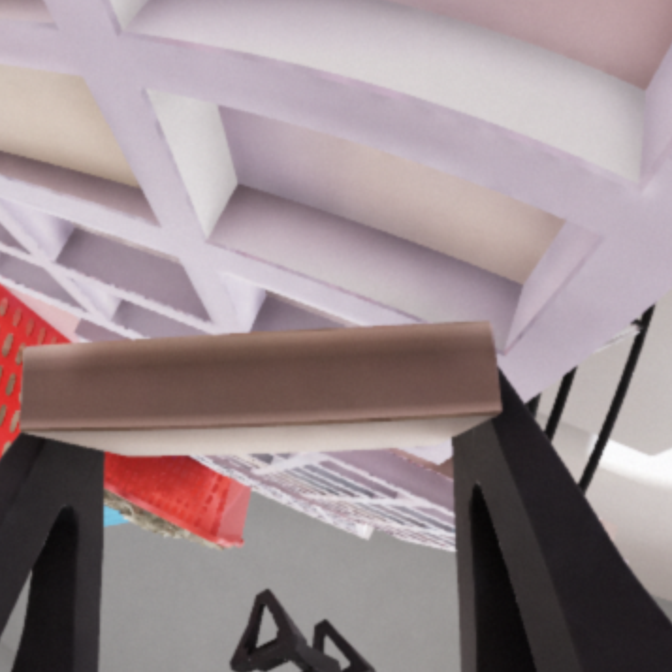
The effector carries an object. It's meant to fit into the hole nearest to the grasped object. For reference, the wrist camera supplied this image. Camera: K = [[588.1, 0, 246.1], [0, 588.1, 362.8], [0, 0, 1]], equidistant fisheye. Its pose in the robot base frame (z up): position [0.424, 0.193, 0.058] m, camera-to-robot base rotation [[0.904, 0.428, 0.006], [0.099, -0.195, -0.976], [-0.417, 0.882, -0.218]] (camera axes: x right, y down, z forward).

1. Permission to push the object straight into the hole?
Not yet. Swing the object's tail end 26° to the left, pivoting on its leading end. Move the object 3.6 mm to the right and 4.3 mm toward the viewer. Then slide it straight in.

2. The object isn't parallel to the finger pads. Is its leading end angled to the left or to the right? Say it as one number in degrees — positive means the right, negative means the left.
-1

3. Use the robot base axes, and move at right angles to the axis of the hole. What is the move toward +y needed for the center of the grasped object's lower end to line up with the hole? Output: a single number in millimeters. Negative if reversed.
4.6

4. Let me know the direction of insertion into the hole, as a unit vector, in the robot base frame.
[0.00, 0.00, -1.00]

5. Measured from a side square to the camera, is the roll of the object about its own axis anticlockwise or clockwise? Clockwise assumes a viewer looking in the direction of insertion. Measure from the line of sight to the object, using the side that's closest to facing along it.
anticlockwise

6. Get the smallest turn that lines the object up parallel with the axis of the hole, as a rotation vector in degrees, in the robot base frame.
[2, -26, 0]

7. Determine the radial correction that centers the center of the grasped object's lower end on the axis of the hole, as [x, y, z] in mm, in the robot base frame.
[3.4, 4.6, 0.0]

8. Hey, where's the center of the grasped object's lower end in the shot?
(265, 369)

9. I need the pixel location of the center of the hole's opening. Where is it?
(355, 234)

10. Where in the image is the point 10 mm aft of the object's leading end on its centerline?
(267, 443)

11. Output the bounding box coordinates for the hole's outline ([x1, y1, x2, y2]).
[141, 87, 603, 354]

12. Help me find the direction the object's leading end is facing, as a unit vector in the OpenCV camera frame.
[-0.02, -0.97, 0.22]

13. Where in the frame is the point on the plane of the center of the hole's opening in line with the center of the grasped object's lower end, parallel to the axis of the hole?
(326, 236)

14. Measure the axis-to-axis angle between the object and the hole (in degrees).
26°
